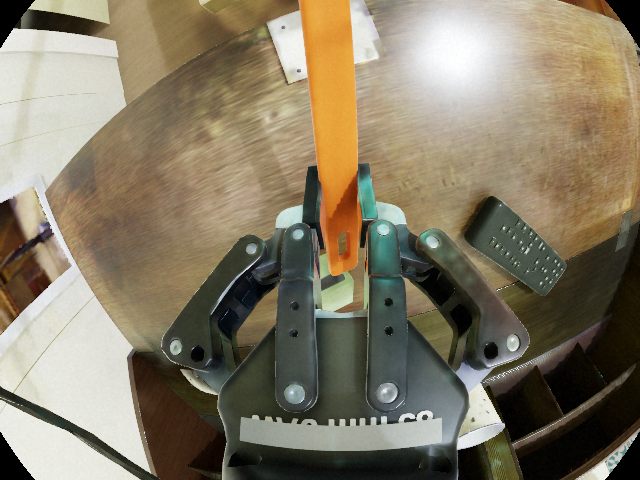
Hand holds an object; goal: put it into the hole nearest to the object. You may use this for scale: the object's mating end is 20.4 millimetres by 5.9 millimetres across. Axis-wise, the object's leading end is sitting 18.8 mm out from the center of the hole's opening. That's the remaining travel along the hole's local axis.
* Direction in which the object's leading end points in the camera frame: [0.10, 0.66, 0.75]
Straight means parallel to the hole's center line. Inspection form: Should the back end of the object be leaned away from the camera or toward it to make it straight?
The back end should be leaned 8° toward the camera.
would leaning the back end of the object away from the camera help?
no
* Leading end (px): (343, 269)
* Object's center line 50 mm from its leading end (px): (340, 217)
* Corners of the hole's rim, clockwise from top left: (311, 284), (338, 271), (343, 279), (316, 292)
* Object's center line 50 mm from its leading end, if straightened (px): (342, 226)
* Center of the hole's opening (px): (327, 281)
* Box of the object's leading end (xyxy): [329, 261, 357, 278]
